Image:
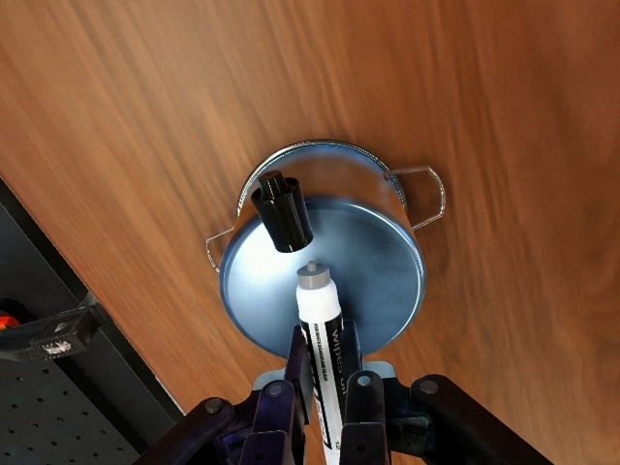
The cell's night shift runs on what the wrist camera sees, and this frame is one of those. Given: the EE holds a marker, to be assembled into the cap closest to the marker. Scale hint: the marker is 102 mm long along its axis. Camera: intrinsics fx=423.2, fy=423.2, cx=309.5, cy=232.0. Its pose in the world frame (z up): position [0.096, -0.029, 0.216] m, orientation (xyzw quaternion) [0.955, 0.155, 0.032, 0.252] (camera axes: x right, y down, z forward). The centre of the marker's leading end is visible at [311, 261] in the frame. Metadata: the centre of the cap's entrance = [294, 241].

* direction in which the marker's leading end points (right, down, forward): [-0.16, -0.94, -0.28]
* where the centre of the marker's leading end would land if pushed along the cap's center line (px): [302, 236]
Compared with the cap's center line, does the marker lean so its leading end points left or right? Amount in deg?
right, 10 degrees
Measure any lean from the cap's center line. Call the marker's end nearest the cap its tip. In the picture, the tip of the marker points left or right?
right
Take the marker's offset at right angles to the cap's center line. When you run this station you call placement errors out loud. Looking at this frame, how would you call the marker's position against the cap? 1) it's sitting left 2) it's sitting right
2
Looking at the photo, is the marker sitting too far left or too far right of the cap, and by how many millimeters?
Too far right, 3.4 mm
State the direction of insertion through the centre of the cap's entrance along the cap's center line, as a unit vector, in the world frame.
[-0.58, 0.82, 0.00]
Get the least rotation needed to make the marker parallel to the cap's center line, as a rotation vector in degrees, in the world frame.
[10, 7, 7]
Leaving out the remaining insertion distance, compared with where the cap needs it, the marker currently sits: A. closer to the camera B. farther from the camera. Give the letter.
B
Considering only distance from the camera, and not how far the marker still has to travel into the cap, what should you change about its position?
Move it closer to the camera
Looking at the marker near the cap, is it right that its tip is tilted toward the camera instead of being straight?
No
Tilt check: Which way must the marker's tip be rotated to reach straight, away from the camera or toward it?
The tip must be rotated 11° toward the camera.
